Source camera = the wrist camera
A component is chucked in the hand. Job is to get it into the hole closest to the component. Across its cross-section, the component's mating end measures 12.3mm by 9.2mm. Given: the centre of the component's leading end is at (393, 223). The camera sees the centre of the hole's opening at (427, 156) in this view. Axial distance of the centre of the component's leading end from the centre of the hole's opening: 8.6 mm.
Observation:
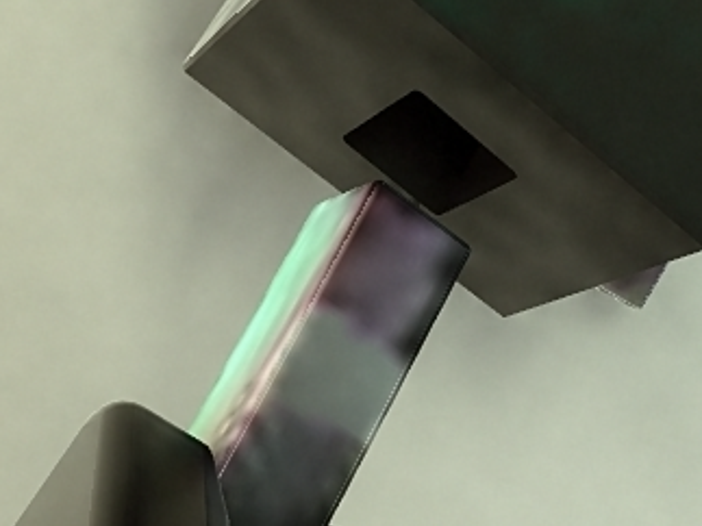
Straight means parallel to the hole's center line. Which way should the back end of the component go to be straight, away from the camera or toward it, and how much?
Toward the camera, 6 degrees.

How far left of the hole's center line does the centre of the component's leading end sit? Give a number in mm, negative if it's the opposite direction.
-0.3

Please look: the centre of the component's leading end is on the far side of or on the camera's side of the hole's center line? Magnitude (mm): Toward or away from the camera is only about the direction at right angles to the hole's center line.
Camera's side, 3.9 mm

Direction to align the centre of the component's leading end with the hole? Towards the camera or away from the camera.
Away

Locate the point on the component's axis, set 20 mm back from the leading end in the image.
(266, 454)

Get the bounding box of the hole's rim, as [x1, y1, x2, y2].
[338, 88, 522, 216]

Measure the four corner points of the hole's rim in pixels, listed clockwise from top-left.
(338, 138), (416, 88), (522, 175), (437, 216)

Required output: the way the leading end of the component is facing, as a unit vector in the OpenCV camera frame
[0.43, -0.86, 0.28]

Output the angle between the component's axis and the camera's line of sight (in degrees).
70°

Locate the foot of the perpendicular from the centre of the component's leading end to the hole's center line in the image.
(378, 241)

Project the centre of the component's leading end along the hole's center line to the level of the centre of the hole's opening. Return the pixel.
(443, 137)

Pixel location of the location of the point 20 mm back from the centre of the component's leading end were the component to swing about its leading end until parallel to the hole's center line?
(265, 446)
